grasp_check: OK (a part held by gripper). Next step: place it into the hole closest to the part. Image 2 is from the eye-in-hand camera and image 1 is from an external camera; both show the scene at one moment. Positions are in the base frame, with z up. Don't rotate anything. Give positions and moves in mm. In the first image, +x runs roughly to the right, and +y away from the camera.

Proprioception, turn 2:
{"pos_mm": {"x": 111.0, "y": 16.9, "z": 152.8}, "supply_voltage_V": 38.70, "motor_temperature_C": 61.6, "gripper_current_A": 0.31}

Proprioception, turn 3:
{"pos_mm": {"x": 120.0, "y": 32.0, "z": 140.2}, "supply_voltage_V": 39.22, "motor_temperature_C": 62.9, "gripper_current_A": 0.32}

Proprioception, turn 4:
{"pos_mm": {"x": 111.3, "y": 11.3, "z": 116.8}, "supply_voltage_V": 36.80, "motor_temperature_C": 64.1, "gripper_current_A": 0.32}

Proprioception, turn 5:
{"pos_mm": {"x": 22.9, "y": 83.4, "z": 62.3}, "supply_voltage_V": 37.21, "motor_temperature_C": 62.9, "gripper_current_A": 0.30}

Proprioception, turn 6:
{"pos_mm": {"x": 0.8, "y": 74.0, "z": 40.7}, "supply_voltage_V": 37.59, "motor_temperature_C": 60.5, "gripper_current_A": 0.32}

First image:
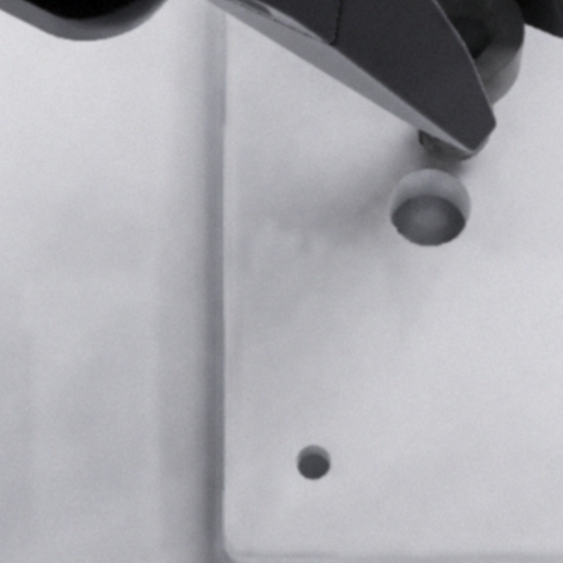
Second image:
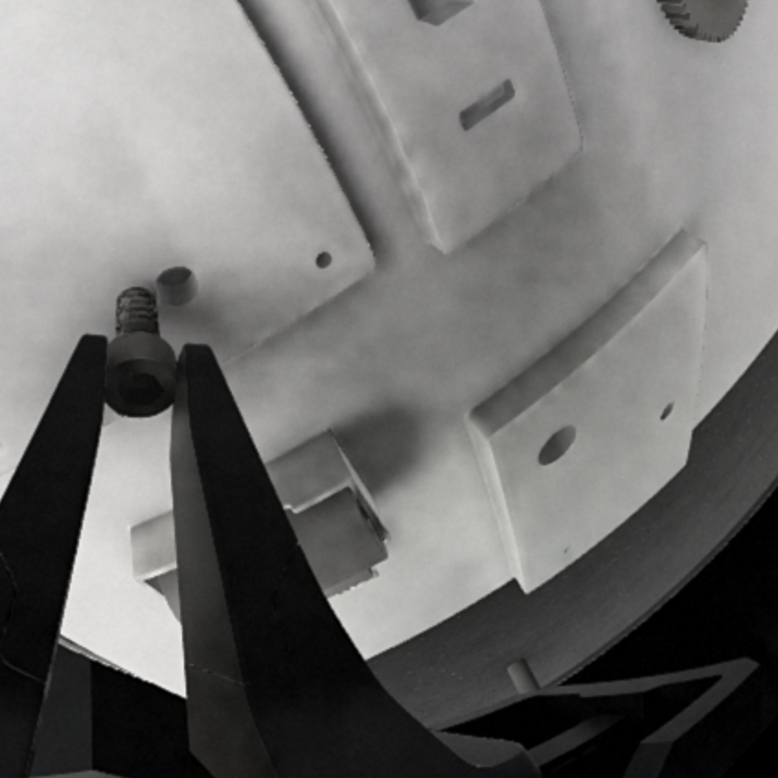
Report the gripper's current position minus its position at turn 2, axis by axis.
{"x": -110.2, "y": 57.1, "z": -112.1}
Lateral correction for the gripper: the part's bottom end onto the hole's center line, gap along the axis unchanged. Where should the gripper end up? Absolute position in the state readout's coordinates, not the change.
{"x": -1.6, "y": 65.5, "z": 40.7}
